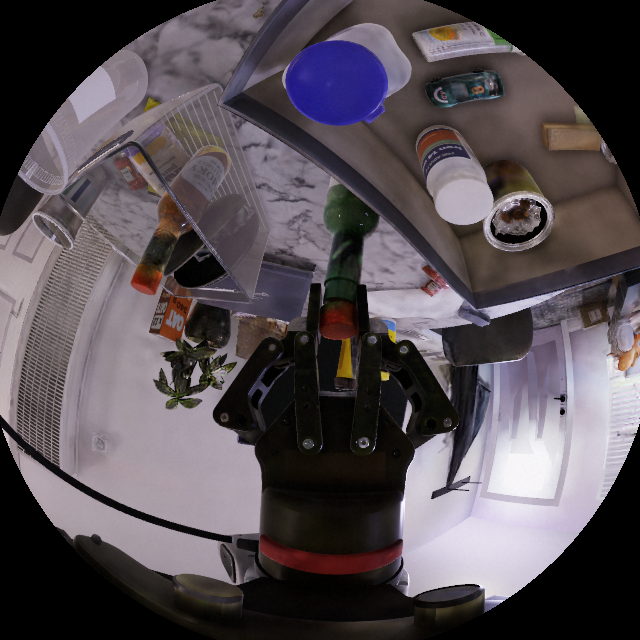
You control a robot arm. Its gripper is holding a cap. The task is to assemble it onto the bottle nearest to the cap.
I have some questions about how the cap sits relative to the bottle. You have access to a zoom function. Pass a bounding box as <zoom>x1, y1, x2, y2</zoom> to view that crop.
<zoom>290, 270, 390, 370</zoom>
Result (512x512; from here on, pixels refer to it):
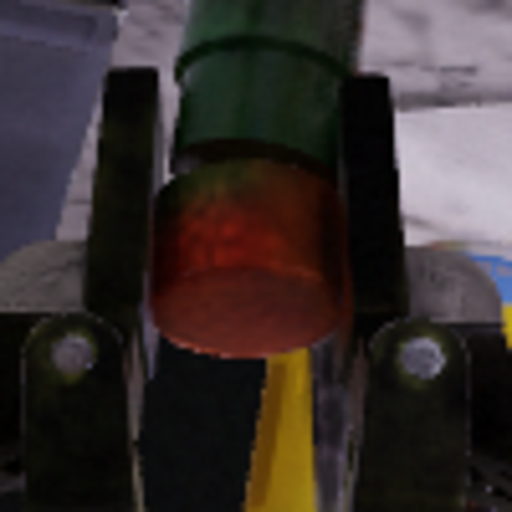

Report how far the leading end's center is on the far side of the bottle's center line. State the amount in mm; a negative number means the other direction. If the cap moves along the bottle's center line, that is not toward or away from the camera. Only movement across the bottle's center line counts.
3

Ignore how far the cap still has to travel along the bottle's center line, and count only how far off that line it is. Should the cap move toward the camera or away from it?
toward

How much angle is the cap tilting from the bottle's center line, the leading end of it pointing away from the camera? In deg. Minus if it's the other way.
10

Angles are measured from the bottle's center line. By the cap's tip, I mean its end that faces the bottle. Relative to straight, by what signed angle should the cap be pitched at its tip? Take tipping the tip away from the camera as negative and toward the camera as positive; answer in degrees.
+10°

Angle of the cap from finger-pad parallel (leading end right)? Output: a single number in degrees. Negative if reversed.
0

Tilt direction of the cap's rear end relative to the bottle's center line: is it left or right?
right

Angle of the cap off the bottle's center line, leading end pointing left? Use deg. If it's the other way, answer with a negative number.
7
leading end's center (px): x=247, y=213
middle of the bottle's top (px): x=253, y=178
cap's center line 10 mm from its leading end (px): x=247, y=280
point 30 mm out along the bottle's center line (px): x=221, y=400
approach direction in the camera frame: [0.16, -0.93, 0.34]
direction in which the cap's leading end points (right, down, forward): [0.04, -0.87, 0.50]
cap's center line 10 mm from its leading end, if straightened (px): x=236, y=285
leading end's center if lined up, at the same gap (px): x=249, y=206
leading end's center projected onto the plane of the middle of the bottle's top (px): x=250, y=185
